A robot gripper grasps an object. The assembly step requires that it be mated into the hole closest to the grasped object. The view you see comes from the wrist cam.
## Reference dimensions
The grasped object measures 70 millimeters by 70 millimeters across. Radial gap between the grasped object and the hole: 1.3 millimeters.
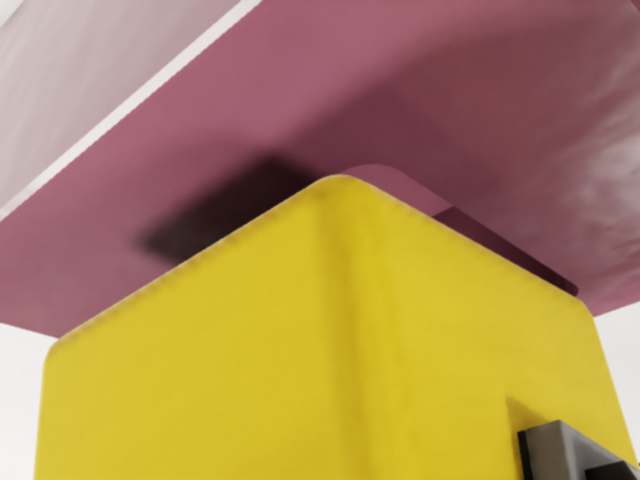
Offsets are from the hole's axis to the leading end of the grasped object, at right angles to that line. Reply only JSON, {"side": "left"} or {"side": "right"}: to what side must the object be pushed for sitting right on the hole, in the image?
{"side": "right"}
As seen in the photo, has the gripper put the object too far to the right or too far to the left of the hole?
It has put it too far to the left.
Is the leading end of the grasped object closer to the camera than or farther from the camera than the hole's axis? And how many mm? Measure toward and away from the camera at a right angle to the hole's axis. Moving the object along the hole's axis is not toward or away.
22.5 mm closer
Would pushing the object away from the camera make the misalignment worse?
No
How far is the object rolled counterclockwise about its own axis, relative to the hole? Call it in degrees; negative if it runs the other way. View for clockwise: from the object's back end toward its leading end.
0
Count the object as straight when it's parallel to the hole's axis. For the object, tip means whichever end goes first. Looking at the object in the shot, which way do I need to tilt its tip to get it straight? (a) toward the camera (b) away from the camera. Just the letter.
b
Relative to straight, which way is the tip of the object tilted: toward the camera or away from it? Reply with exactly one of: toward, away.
toward
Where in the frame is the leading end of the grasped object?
[322, 314]
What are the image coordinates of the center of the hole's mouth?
[349, 304]
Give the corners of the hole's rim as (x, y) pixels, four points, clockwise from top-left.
[100, 315], [372, 153], [589, 294], [337, 388]
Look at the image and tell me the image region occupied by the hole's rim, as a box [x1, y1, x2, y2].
[100, 153, 589, 388]
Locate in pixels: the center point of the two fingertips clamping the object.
[355, 463]
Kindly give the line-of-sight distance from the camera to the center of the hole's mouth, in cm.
15.4 cm
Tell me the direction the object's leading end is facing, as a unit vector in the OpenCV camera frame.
[-0.10, -0.87, 0.49]
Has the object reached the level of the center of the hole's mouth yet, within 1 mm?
no
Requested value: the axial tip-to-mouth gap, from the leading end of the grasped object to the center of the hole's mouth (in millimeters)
12.2
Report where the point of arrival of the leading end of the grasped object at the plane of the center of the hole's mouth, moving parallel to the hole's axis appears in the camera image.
[318, 253]
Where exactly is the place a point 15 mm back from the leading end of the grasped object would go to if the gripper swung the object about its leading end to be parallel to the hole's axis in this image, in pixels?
[328, 397]
